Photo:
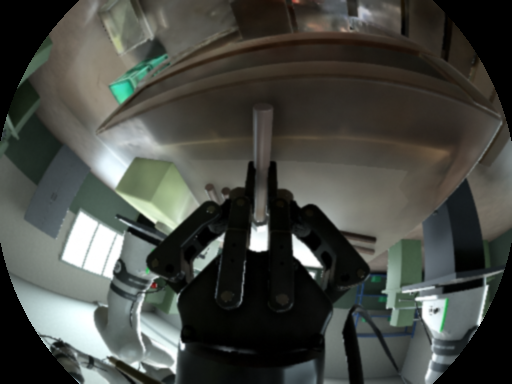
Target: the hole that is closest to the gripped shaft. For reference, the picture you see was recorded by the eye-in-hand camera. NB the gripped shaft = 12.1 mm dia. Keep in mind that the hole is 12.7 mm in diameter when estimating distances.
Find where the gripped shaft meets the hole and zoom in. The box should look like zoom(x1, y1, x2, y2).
zoom(220, 160, 320, 260)
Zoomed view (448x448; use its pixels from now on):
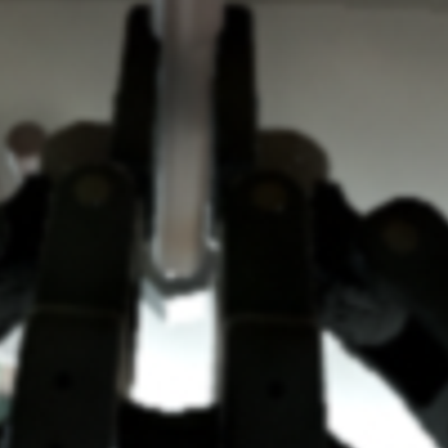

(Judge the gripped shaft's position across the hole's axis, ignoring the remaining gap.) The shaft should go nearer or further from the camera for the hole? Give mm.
Further, 3.7 mm.

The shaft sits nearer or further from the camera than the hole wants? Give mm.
Nearer, 3.7 mm.

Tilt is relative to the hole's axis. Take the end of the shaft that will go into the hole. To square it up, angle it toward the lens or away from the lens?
Away from the lens

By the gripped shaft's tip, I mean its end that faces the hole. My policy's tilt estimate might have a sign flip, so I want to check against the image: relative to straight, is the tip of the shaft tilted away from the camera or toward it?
The tip is tilted toward the camera.

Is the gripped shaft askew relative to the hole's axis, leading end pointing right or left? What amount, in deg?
left, 1°
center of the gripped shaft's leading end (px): (178, 258)
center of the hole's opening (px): (178, 261)
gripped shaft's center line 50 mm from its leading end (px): (183, 124)
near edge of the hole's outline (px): (177, 284)
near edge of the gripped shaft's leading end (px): (178, 280)
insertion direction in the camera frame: [0.02, 0.50, 0.87]
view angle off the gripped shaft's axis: 31°
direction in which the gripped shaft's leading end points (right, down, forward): [0.00, 0.64, 0.77]
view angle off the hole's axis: 21°
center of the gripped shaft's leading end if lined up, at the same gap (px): (178, 244)
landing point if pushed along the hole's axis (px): (178, 274)
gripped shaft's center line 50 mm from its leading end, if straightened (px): (179, 161)
